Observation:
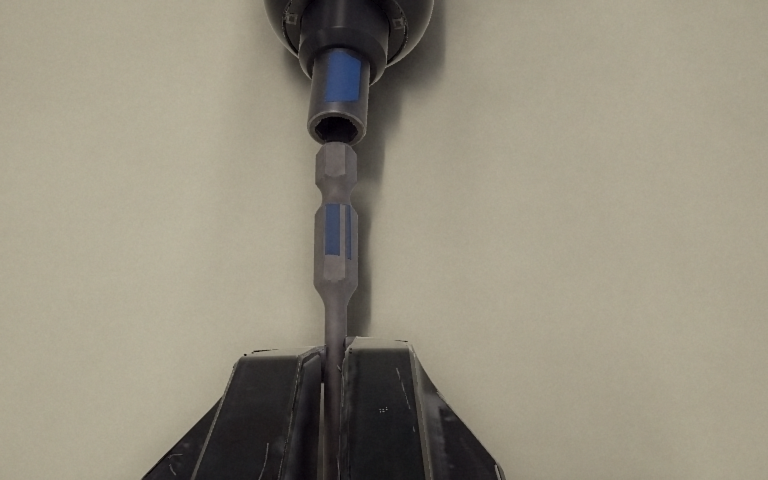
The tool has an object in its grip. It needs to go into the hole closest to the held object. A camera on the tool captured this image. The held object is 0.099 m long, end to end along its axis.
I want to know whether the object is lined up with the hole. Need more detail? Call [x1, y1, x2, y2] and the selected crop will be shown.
[170, 80, 440, 350]
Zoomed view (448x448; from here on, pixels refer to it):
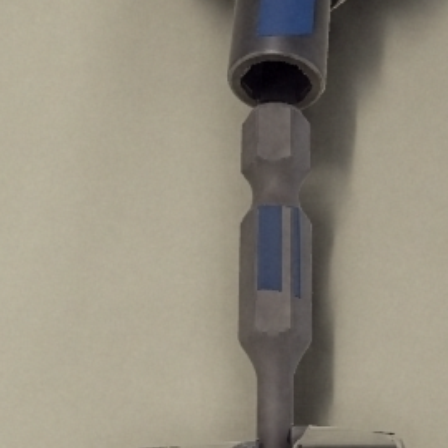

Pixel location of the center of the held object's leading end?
(275, 115)

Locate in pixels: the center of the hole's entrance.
(276, 84)

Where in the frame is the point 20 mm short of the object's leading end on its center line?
(275, 290)

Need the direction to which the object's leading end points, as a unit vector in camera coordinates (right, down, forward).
[-0.03, -0.91, 0.42]

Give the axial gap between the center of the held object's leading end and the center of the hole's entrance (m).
0.0027

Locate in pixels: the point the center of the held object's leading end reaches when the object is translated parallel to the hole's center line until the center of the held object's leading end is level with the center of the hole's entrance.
(277, 95)

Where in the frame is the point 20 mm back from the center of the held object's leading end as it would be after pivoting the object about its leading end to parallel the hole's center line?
(261, 280)

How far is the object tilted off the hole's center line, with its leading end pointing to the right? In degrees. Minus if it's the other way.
-4

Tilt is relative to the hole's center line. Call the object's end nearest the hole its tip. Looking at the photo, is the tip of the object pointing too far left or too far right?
It's pointing too far left.

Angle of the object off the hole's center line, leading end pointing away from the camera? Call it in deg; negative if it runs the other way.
-5

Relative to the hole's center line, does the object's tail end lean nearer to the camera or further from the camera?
Further

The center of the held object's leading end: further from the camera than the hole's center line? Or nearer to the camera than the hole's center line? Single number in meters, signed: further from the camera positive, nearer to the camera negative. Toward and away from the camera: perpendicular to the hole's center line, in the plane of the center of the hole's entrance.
0.0018
